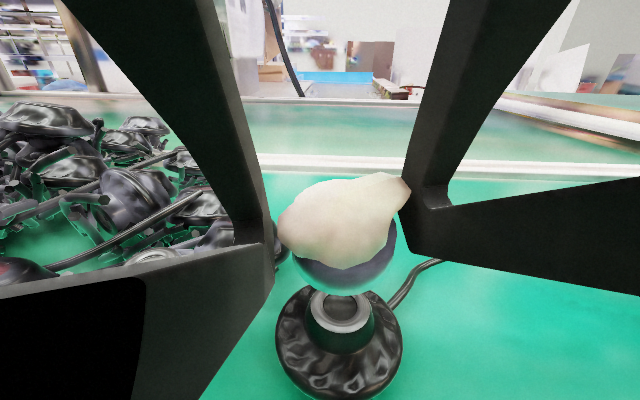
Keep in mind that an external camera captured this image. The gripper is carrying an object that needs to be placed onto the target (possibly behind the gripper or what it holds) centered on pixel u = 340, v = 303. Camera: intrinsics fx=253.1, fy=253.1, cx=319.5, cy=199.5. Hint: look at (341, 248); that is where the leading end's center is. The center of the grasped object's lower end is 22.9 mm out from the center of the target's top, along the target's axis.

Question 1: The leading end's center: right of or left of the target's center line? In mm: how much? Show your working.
Leading end at (341, 248), target at (340, 303)
Gap along the axis ≈ 22.9 mm
Pushed straight on, it lands at (336, 308)
Its miss has a component of 2.9 px left
Scale that way ≈ 3.38 px/mm
Offset = 2.9 / 3.38 = 0.9 mm
Answer: left, 0.9 mm
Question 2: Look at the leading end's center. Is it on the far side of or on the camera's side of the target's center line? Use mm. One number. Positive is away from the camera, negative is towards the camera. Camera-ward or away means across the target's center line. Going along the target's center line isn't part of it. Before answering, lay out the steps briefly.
Leading end at (341, 248), target at (340, 303)
Gap along the axis ≈ 22.9 mm
Pushed straight on, it lands at (336, 308)
Its miss has a component of 5.5 px towards the camera
Scale that way ≈ 2.85 px/mm
Offset = 5.5 / 2.85 = 1.9 mm
Answer: -1.9
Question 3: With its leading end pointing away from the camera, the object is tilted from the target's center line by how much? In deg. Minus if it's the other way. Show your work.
If it were straight, the object would be seen about 50° from end-on
It's seen about 37° from end-on
Its back end leans 50 - 37 = 13° towards the camera, so its leading end points away from the camera
Answer: 13
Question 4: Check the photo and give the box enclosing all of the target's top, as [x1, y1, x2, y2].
[309, 280, 371, 333]
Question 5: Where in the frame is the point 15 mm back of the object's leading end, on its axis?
(343, 205)
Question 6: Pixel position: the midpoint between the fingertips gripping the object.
(340, 240)
